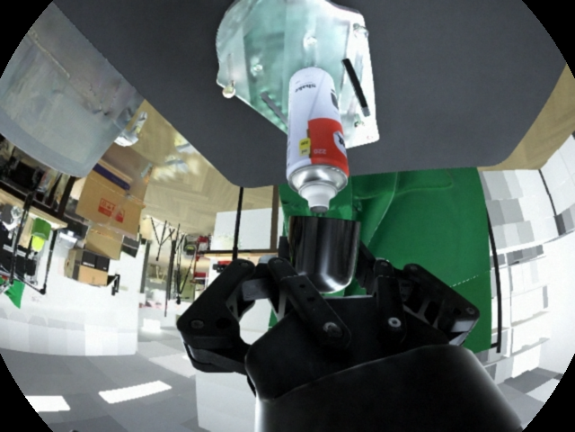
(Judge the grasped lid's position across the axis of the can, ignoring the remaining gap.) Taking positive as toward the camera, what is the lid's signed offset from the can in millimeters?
+6.8 mm
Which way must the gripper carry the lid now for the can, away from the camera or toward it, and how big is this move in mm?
Away from the camera, 6.8 mm.
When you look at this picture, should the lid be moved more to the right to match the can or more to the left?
left
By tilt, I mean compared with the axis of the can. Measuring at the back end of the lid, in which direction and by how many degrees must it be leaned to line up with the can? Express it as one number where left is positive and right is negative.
-7°
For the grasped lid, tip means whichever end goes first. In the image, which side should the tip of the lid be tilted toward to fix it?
Left
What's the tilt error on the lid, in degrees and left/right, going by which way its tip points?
7° right
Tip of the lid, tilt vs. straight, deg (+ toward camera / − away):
17°
